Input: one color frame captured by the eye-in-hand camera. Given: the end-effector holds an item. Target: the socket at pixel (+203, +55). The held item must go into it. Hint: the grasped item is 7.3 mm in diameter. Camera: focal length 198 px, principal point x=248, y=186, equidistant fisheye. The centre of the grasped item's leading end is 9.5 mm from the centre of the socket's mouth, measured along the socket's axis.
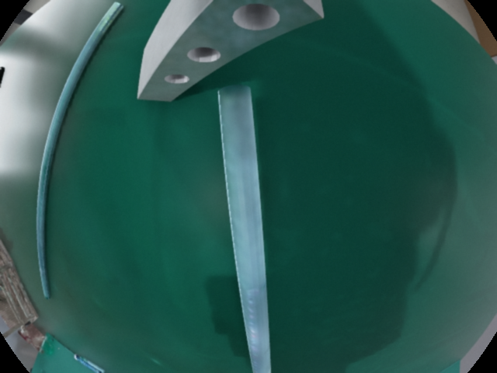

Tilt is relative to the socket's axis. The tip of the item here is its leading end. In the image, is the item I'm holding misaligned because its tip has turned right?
No

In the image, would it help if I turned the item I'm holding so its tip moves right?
Yes

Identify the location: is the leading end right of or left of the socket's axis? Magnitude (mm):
right, 8 mm

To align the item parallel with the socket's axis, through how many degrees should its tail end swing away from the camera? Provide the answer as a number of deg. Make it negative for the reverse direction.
1

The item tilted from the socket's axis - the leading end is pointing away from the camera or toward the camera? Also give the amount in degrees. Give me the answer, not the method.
away, 1 degree

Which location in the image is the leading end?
x=234, y=90

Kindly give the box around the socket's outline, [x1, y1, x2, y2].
[187, 47, 220, 62]

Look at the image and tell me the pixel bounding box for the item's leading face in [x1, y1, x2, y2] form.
[218, 84, 250, 95]

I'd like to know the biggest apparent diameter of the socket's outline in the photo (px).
33 px

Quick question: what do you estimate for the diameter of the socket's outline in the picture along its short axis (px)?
15 px

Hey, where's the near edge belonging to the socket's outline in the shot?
x=203, y=47

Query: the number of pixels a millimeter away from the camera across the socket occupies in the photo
1.9

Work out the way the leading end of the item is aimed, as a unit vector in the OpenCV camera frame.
[-0.09, -0.98, -0.15]

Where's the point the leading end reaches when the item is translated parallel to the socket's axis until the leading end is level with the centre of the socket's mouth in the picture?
x=235, y=54
